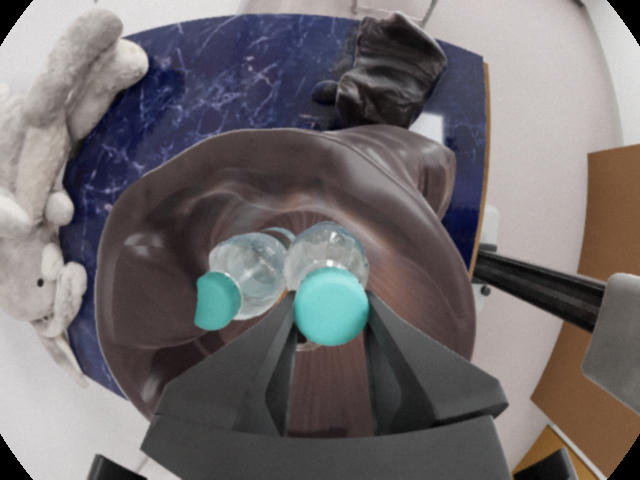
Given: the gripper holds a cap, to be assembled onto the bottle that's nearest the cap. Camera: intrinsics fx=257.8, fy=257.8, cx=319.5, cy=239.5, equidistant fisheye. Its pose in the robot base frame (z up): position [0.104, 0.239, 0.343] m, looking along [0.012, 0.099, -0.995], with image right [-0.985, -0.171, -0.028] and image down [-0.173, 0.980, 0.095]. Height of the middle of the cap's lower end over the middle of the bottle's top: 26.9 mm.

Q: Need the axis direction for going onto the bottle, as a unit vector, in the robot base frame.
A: [0.00, 0.00, -1.00]
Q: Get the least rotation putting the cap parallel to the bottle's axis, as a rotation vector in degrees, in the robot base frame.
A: [-1, 1, 0]
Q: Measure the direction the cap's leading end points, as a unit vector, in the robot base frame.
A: [0.01, 0.02, -1.00]
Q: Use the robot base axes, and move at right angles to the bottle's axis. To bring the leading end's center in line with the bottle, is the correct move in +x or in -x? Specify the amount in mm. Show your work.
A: Move right ≈ -2.4 mm, along [-0.98, -0.18, 0.00]
Move away from the camera ≈ 1.9 mm, along [-0.18, 0.98, 0.00]
x: -2.4 × -0.98 + 1.9 × -0.18 = 2.0 mm
So: 2.0 mm +x
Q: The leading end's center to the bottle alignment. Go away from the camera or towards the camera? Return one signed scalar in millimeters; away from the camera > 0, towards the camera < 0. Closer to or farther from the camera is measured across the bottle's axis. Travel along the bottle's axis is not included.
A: 1.9
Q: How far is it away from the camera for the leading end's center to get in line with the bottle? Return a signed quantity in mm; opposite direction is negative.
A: 1.9
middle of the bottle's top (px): (325, 288)
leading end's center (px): (330, 300)
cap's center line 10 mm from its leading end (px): (330, 308)
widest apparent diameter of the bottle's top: 58 px
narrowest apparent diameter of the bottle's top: 55 px
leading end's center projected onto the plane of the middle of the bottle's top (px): (329, 284)
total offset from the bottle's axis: 3.1 mm
